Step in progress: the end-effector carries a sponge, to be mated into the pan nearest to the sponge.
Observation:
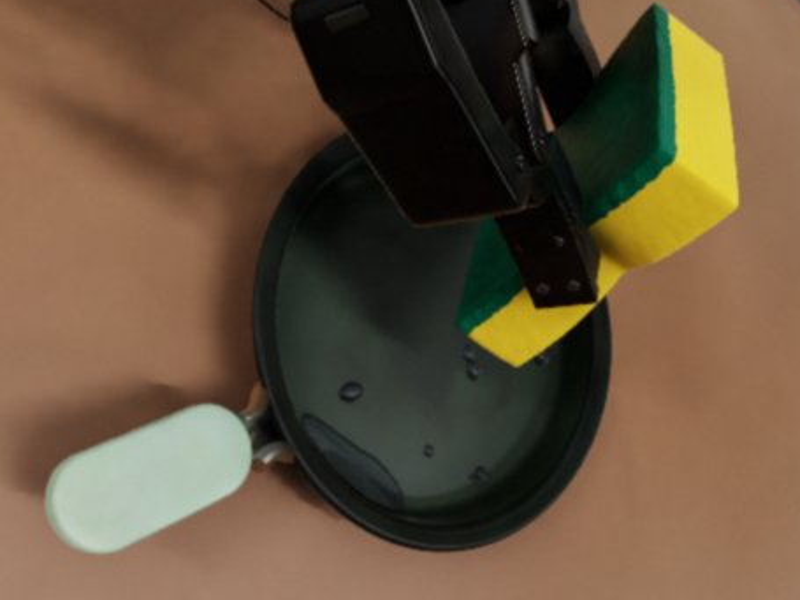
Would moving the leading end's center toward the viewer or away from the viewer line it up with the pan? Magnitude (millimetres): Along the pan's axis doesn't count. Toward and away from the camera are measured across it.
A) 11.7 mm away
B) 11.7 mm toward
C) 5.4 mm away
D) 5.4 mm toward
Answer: B
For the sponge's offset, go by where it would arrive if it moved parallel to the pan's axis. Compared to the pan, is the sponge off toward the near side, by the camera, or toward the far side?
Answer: Toward the far side, 11.7 mm.
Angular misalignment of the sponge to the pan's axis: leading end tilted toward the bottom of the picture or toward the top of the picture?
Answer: Down
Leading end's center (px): (504, 266)
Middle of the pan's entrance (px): (461, 324)
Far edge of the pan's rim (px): (592, 275)
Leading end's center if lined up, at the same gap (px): (493, 315)
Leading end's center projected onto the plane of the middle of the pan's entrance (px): (473, 278)
